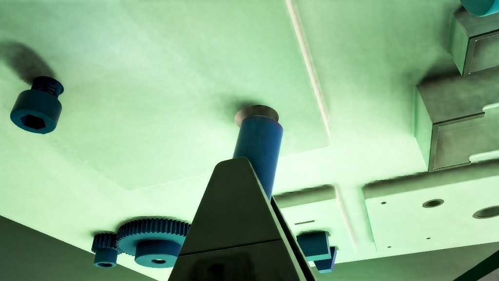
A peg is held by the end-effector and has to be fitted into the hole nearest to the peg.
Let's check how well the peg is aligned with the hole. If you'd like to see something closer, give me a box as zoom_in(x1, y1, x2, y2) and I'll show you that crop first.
zoom_in(210, 70, 340, 200)
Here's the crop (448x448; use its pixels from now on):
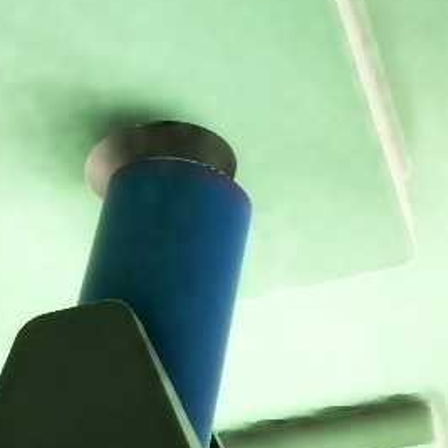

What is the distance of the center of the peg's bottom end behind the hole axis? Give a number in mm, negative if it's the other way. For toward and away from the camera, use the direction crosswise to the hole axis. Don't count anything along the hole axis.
-2

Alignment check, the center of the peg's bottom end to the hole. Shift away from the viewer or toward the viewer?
away

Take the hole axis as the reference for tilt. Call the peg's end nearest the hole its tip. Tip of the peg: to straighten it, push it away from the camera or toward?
Away

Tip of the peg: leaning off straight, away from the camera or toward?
Toward

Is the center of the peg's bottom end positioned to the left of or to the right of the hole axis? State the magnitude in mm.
right, 2 mm

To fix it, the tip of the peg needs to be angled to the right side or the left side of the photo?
It needs to be angled to the left side.

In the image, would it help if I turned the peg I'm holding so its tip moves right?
No

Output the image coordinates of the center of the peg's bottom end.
(180, 197)

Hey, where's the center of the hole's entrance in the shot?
(160, 171)

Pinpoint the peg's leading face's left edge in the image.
(108, 187)

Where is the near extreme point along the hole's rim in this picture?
(157, 121)

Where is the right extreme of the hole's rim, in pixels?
(236, 165)

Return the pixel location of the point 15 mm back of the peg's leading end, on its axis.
(154, 318)

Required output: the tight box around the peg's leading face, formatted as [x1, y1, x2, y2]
[107, 154, 253, 236]

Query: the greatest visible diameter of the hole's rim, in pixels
150 px

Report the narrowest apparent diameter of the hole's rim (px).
92 px

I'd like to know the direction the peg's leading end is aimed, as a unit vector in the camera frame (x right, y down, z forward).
[0.20, -0.85, 0.49]

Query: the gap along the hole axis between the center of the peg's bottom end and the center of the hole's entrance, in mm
5 mm

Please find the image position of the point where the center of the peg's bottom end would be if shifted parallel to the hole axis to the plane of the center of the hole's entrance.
(177, 160)
